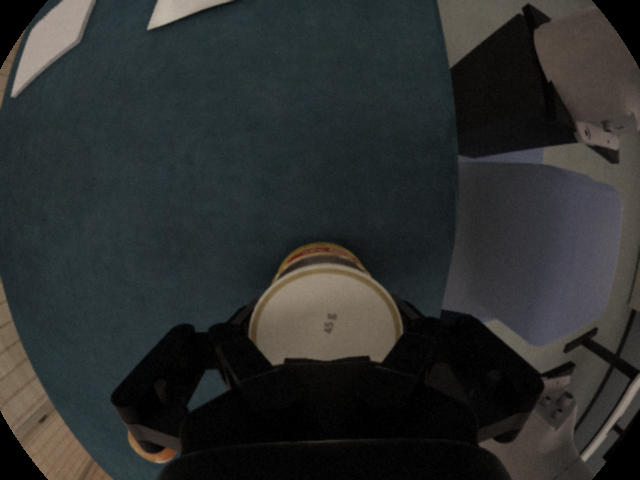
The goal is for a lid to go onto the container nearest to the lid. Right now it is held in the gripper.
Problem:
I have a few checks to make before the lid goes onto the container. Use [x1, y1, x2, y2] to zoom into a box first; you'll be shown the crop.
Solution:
[160, 210, 430, 480]
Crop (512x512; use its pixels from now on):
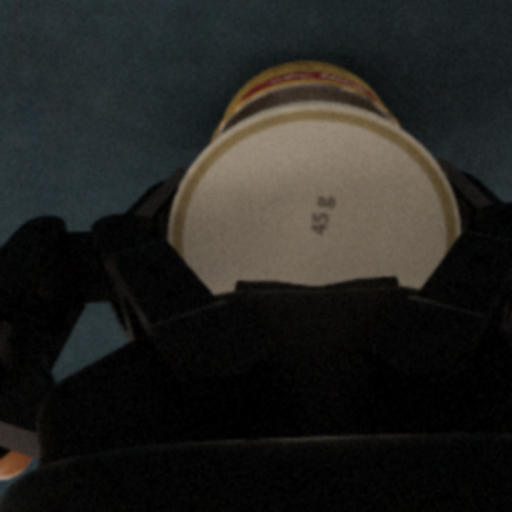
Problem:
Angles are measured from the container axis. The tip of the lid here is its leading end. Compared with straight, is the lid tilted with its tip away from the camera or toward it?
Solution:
It's tilted with its tip away from the camera.
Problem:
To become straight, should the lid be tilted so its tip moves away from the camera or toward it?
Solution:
It should be tilted so its tip moves toward the camera.
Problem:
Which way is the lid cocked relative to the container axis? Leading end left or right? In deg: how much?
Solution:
Right, 0.8°
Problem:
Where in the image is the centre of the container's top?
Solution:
(309, 185)
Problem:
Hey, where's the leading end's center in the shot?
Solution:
(314, 240)
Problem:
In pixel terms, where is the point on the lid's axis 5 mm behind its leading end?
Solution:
(315, 247)
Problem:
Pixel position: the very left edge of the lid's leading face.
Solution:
(177, 247)
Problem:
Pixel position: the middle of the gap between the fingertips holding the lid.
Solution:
(313, 188)
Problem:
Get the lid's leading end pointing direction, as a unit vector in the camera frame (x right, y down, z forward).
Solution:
[0.00, 0.02, 1.00]
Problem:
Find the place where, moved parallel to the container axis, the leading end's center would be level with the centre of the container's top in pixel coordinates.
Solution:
(309, 186)
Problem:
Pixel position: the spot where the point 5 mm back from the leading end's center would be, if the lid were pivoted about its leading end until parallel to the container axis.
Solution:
(315, 250)
